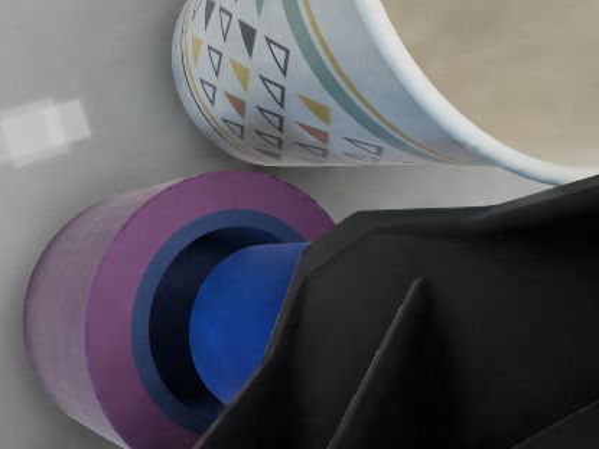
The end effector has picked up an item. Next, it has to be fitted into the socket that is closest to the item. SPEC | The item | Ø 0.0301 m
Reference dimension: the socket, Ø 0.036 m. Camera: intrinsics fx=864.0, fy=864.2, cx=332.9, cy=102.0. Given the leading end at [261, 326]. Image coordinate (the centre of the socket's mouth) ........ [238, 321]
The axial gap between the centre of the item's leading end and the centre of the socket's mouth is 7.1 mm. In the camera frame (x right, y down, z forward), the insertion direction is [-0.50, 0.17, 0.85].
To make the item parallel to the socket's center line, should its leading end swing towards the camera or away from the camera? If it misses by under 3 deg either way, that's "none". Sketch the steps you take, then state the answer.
Leading end at [261, 326]
10 mm back along its center line: [289, 330]
If it were straight, that would be at [286, 329]
The difference has a component of 3.6 px away from the camera
At about 5.06 px/mm, that's 3.6 / 5.06 = 0.7 mm
Its rear end leans asin(0.7 / 10) = 4° that way, so its leading end points towards the camera
Final answer: away

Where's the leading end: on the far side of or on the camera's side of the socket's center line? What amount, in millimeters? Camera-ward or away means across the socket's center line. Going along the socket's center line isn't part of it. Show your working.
Leading end at [261, 326], socket at [238, 321]
Gap along the axis ≈ 7.1 mm
Pushed straight in, it lands at [245, 324]
Its miss has a component of 7.5 px away from the camera
Scale that way ≈ 4.76 px/mm
Offset = 7.5 / 4.76 = 1.6 mm
Final answer: far side, 1.6 mm
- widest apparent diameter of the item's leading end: 167 px
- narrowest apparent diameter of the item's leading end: 138 px
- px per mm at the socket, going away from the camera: 4.8
